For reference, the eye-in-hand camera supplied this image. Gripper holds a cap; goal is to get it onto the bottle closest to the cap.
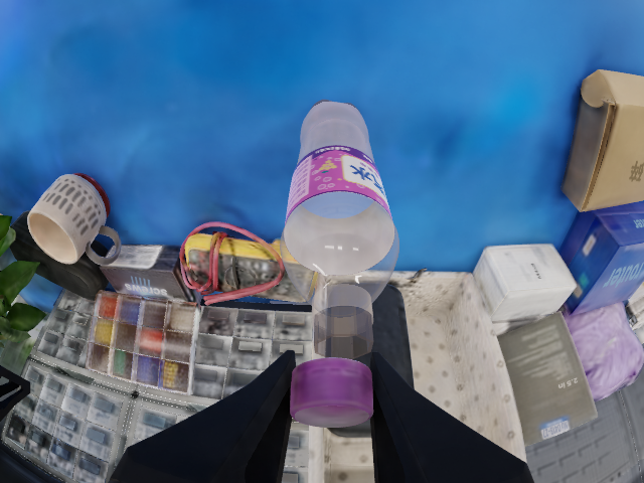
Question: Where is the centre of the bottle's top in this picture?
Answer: (343, 347)

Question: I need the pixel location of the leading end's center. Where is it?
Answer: (331, 376)

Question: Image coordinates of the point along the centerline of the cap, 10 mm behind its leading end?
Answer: (331, 400)

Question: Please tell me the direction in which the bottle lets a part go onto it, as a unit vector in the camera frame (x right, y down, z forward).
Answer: [0.01, -0.69, 0.72]

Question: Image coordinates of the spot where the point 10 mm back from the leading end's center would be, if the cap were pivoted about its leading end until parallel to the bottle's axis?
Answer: (331, 401)

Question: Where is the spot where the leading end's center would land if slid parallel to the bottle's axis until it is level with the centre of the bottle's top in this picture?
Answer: (331, 348)

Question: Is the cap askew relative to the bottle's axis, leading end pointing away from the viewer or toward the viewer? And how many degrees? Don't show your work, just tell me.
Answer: 5 degrees away

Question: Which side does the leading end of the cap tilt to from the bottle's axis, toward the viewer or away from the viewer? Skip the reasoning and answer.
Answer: away

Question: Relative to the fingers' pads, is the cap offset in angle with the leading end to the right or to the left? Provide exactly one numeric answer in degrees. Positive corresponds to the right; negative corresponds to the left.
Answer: -2
